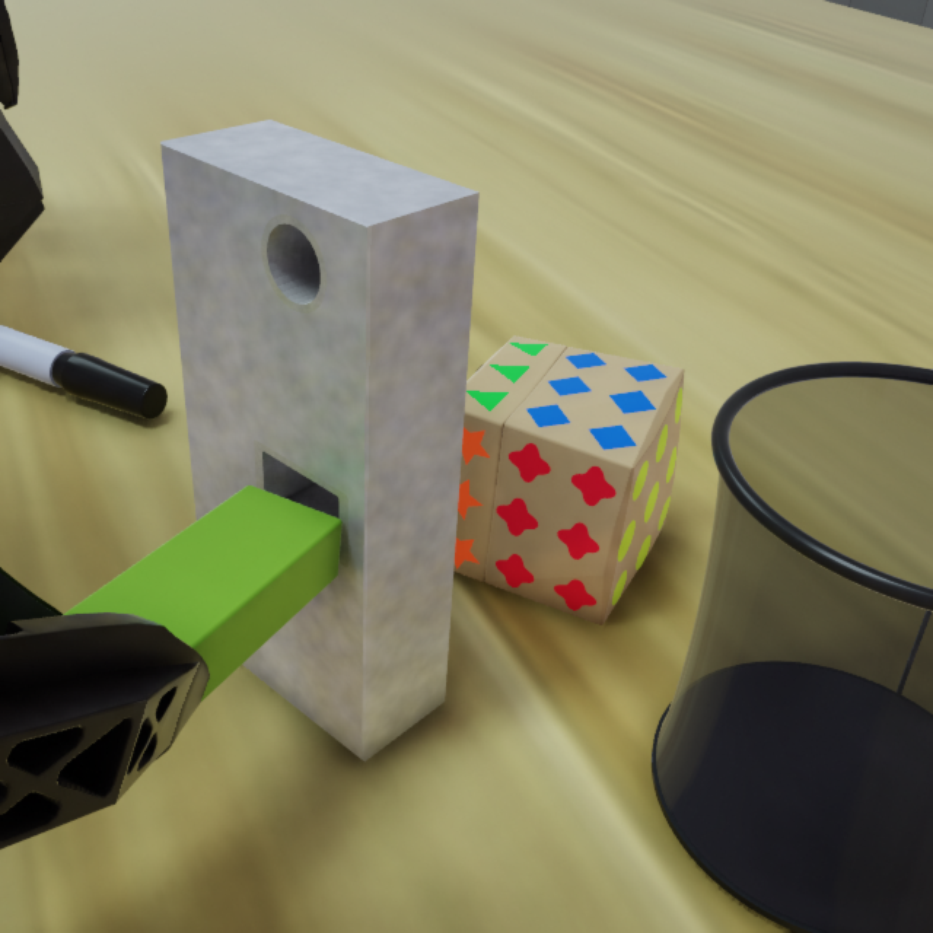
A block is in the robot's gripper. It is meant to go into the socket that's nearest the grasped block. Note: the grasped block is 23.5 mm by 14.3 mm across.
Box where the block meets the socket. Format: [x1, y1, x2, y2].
[80, 310, 440, 670]
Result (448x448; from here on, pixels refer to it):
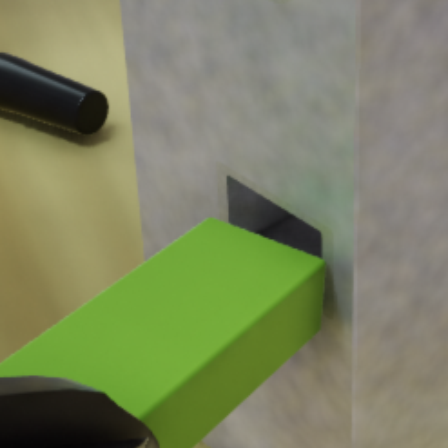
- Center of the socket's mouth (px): (273, 239)
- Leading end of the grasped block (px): (266, 272)
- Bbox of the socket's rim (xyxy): [226, 173, 322, 306]
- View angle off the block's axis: 45°
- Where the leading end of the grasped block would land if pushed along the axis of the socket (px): (284, 262)
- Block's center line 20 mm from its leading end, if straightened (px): (169, 323)
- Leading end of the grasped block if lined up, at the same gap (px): (255, 248)
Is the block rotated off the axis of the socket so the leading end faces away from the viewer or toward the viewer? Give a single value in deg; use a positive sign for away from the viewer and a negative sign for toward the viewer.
15
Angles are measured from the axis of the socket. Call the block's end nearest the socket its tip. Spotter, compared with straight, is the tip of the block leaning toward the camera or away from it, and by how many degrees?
Away from the camera, 15°
